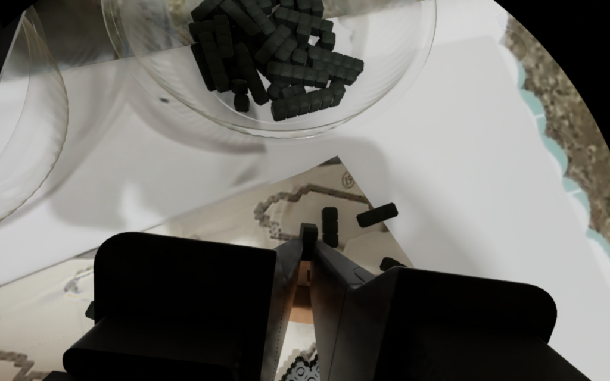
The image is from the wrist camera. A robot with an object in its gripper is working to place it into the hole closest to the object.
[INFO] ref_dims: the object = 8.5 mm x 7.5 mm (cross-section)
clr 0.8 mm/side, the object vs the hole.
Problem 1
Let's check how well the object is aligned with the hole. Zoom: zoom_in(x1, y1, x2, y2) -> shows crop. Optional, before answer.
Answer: zoom_in(260, 200, 370, 310)
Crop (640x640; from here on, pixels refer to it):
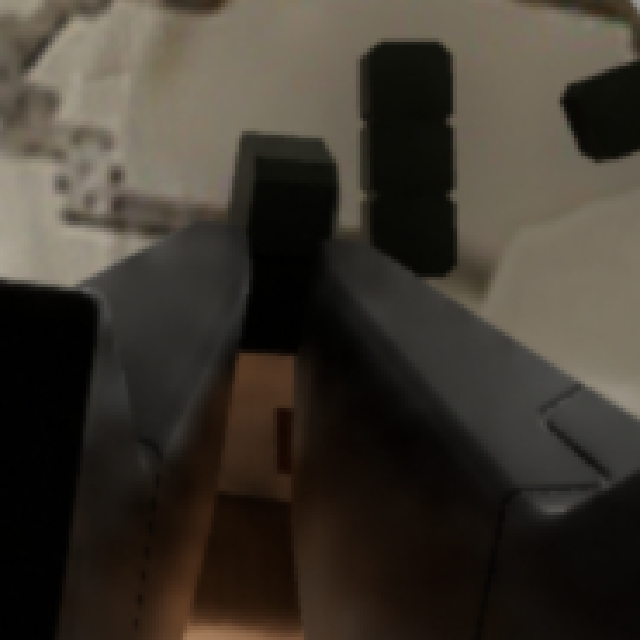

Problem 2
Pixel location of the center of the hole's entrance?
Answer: [333, 446]

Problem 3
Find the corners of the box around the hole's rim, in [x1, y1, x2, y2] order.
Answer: [275, 408, 392, 486]

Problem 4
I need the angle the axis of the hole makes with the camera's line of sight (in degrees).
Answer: 61.7

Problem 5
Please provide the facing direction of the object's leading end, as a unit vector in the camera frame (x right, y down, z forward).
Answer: [-0.15, 0.97, 0.18]

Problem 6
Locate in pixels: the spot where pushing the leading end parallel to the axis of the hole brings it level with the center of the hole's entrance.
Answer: [251, 420]

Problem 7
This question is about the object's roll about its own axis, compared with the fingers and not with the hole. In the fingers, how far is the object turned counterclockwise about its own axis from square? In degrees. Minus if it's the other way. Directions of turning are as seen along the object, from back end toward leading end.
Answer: 8.5

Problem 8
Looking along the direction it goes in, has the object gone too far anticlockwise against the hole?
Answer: Yes

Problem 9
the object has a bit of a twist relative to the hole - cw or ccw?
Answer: ccw

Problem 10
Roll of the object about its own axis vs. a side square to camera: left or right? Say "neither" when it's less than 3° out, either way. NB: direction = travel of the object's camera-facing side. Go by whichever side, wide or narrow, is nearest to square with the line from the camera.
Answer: right

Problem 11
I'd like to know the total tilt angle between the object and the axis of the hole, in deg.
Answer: 0.4
